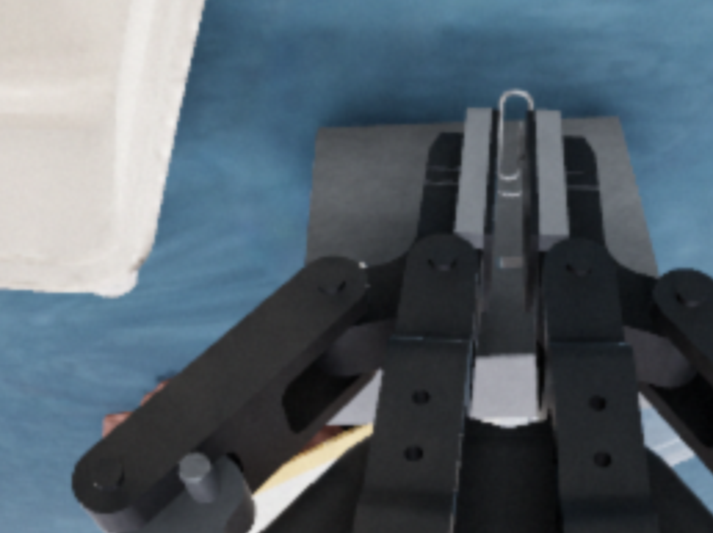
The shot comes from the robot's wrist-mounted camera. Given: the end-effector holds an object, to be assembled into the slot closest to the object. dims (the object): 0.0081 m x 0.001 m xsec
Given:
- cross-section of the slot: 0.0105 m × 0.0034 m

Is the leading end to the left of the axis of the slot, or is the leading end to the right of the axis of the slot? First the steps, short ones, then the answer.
Leading end at [508, 195], slot at [521, 261]
Gap along the axis ≈ 26.2 mm
Pushed straight in, it lands at [504, 266]
Its miss has a component of 16.1 px left
Scale that way ≈ 4.02 px/mm
Offset = 16.1 / 4.02 = 4.0 mm
Final answer: Left
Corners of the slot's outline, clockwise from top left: [499, 257], [541, 255], [542, 266], [500, 268]
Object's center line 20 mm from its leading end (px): [512, 128]
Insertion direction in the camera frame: [0.00, 0.69, 0.73]
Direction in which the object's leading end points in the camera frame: [0.00, 0.72, 0.69]
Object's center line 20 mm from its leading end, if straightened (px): [512, 131]
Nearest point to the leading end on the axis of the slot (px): [526, 190]
